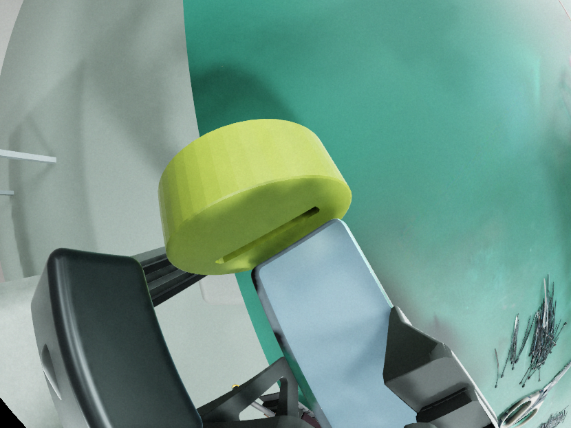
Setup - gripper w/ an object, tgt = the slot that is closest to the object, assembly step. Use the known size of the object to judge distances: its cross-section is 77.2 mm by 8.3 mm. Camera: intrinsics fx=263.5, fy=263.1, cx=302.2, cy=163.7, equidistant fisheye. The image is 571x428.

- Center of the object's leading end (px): (291, 245)
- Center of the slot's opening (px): (264, 238)
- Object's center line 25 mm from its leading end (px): (307, 278)
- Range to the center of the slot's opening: 17.0 cm
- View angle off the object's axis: 71°
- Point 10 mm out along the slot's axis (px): (269, 252)
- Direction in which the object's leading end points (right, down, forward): [-0.41, -0.73, 0.55]
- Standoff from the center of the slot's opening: 0.0077 m
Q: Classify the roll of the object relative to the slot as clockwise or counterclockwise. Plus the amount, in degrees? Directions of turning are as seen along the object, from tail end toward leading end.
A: 8° counterclockwise
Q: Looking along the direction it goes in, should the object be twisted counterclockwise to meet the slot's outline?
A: No.
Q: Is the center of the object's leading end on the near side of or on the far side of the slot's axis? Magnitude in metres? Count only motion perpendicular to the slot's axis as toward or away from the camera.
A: 0.0100 m to the far side
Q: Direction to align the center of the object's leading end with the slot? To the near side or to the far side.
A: Near side
